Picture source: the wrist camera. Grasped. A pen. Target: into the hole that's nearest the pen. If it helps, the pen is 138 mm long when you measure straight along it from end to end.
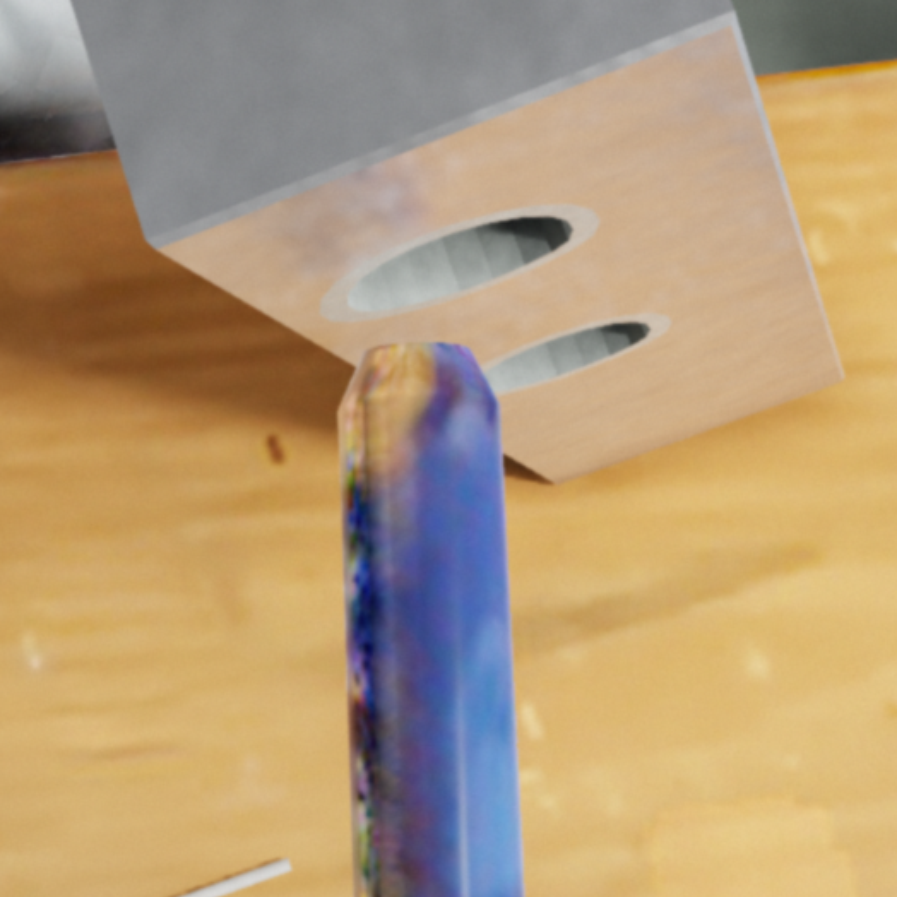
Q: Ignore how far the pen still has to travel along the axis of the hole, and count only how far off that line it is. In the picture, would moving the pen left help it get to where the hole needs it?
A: No

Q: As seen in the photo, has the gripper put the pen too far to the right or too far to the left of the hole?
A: It has put it too far to the left.

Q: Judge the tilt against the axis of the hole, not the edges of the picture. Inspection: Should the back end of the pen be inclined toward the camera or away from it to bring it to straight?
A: The back end should be inclined 4° toward the camera.

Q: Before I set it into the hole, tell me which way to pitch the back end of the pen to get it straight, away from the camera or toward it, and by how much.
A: Toward the camera by 4°

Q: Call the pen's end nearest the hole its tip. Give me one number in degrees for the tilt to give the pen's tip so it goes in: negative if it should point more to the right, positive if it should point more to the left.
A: +16°
